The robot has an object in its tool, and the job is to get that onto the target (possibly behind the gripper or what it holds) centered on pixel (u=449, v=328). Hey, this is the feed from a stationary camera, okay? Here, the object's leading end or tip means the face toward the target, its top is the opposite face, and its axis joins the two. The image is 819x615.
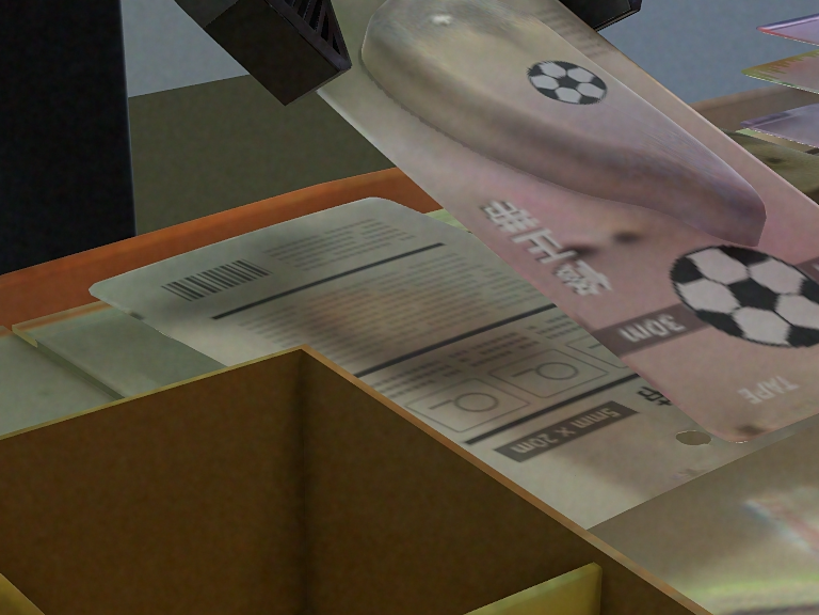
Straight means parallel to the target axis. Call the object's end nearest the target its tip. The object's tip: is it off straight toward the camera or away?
Away, by 15°.
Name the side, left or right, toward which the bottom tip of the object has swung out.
left
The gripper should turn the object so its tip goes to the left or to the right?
So the tip goes to the right.
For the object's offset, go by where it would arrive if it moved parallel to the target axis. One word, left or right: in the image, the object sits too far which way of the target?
right
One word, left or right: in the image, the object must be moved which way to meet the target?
left
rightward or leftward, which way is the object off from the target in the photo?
rightward
